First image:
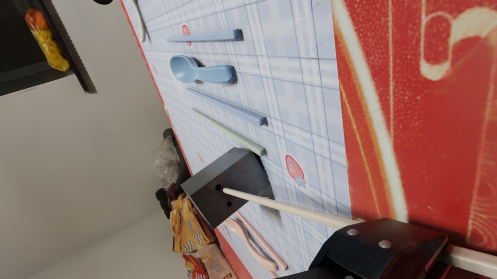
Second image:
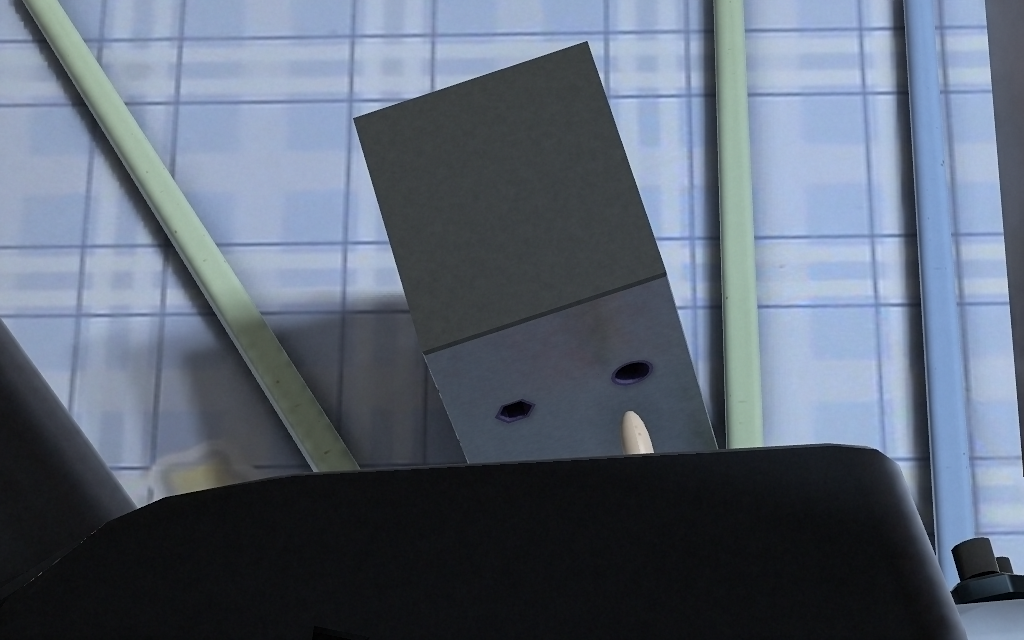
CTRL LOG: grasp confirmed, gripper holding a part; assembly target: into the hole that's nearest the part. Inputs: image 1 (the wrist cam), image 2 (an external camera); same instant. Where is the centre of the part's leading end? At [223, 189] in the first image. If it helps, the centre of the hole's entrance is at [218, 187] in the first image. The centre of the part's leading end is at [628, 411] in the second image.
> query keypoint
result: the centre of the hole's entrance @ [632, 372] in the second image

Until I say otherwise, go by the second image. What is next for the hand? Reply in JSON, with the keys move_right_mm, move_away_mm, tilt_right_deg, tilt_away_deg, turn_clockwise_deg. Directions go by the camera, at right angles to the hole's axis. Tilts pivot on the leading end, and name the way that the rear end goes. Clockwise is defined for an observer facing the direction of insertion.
{"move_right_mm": 2.8, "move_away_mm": -2.1, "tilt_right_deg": 4, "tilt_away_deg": -12, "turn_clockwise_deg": 0}
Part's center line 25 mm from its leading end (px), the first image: [237, 193]
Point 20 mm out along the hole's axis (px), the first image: [225, 192]
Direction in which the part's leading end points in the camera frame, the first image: [-0.59, 0.00, 0.81]
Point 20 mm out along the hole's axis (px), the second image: [663, 466]
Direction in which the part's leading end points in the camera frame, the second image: [-0.22, -0.91, 0.35]
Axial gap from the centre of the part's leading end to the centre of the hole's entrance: 6.0 mm
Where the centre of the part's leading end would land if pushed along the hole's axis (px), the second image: [619, 383]
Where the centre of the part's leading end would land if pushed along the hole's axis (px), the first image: [221, 188]
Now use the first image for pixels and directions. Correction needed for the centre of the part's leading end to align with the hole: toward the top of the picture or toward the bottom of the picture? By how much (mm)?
1.2 mm up
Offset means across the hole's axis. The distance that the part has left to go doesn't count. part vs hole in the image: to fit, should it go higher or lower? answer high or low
high
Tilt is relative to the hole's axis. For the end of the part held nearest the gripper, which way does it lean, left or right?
right
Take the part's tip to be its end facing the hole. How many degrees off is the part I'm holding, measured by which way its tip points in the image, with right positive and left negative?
-12°
